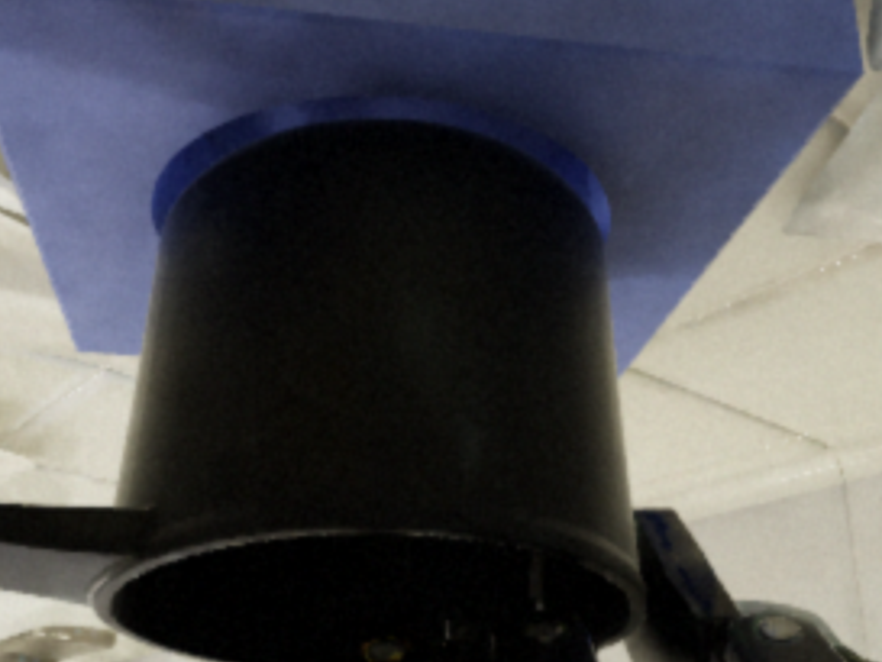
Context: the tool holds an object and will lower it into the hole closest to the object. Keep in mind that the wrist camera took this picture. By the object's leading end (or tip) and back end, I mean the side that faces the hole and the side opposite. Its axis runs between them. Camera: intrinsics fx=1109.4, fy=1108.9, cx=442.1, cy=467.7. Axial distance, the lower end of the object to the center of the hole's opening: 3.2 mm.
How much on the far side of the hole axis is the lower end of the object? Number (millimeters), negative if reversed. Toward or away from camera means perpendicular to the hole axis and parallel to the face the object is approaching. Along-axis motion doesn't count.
-0.8
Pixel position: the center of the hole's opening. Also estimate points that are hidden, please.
(383, 237)
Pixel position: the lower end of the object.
(383, 252)
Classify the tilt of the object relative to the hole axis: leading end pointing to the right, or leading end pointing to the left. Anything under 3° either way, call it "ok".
ok
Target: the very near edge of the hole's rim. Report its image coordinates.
(386, 95)
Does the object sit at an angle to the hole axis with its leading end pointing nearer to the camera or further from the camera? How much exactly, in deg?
further, 5.5°
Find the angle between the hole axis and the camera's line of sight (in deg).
60.2°
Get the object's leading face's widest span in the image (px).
421 px
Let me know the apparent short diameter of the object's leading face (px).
243 px
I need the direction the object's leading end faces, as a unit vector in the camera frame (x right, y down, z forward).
[-0.02, -0.92, 0.40]
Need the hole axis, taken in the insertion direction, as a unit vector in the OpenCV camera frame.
[0.00, -0.95, 0.31]
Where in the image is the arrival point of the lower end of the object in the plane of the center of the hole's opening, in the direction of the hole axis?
(384, 235)
